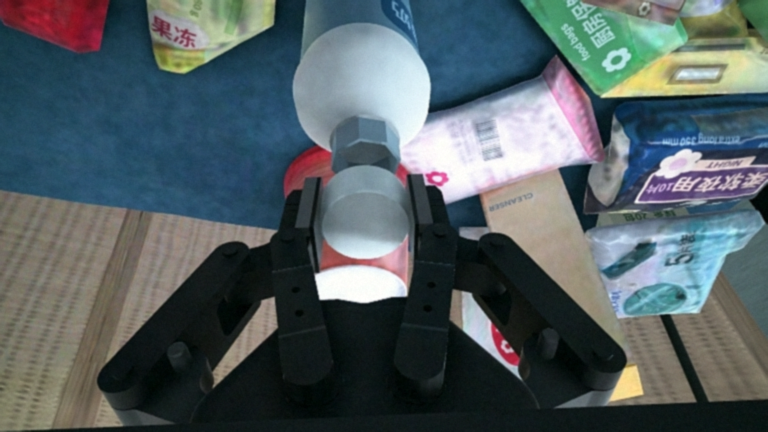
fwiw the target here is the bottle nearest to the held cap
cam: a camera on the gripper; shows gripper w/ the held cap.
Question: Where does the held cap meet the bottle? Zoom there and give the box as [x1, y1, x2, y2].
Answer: [310, 130, 460, 280]
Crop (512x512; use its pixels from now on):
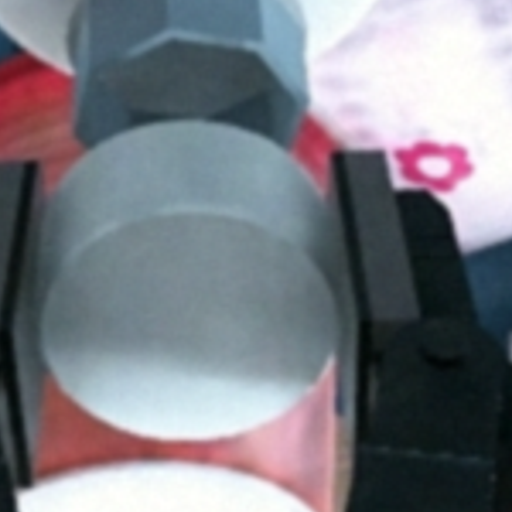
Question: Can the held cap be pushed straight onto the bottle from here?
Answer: Not yet. Tilt the held cap's rear end 12.3° away from the camera, pivoting on its leading end. Move the held cap 0.0014 m right and 0.0057 m towards the camera. Then push it straight on.
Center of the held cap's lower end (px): [186, 244]
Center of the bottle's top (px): [191, 119]
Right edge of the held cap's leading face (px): [332, 237]
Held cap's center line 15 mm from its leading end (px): [189, 320]
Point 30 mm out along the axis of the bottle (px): [201, 301]
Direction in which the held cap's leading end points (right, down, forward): [-0.05, -0.62, 0.78]
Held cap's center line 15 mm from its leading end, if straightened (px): [191, 339]
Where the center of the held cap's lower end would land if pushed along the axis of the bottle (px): [182, 151]
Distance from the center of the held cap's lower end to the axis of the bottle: 0.0059 m
